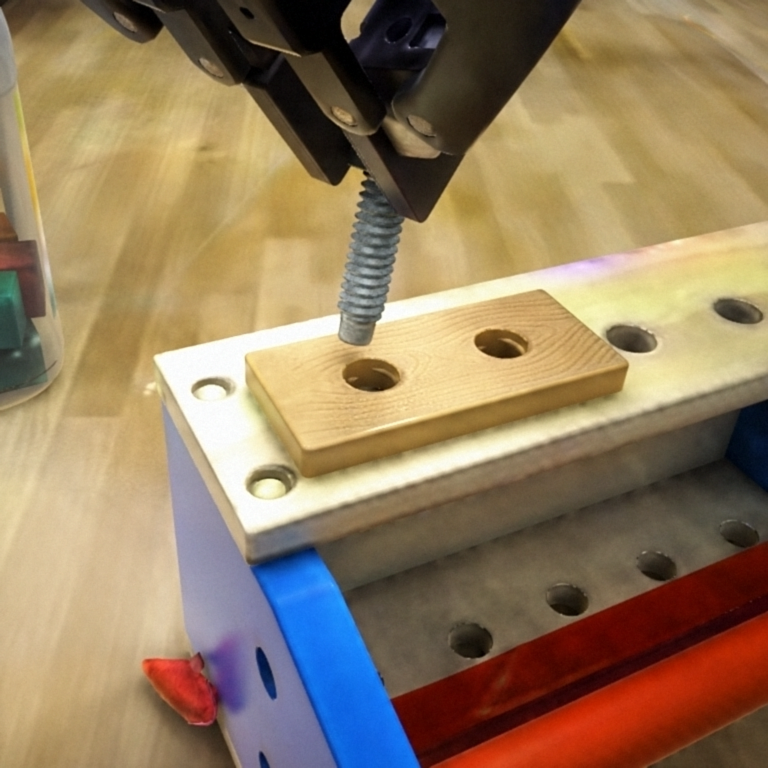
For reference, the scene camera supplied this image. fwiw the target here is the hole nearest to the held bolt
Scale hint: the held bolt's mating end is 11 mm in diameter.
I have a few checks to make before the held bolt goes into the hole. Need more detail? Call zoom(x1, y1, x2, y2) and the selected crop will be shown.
zoom(230, 180, 500, 450)
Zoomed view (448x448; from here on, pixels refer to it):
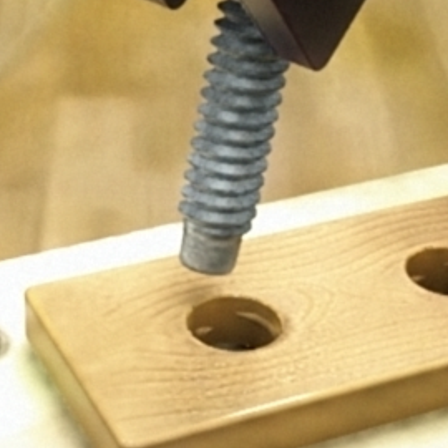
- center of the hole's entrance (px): [234, 322]
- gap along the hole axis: 4.7 mm
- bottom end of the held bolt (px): [205, 265]

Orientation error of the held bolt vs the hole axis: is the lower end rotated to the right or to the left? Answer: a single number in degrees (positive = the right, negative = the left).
-8

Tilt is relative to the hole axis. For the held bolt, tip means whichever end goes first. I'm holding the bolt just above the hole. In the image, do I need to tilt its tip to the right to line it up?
Yes
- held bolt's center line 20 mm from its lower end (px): [232, 135]
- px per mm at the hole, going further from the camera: 4.1
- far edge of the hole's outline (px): [235, 294]

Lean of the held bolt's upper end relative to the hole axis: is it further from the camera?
yes

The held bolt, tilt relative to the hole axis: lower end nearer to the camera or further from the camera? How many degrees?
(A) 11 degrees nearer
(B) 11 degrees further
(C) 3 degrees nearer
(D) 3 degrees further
A

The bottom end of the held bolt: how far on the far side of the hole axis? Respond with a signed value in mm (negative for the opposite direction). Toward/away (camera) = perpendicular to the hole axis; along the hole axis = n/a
7.0

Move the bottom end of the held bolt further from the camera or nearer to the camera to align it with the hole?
nearer
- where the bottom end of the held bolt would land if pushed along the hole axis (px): [204, 292]
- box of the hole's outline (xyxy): [187, 294, 281, 350]
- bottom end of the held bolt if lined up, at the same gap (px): [236, 294]
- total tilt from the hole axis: 14 degrees
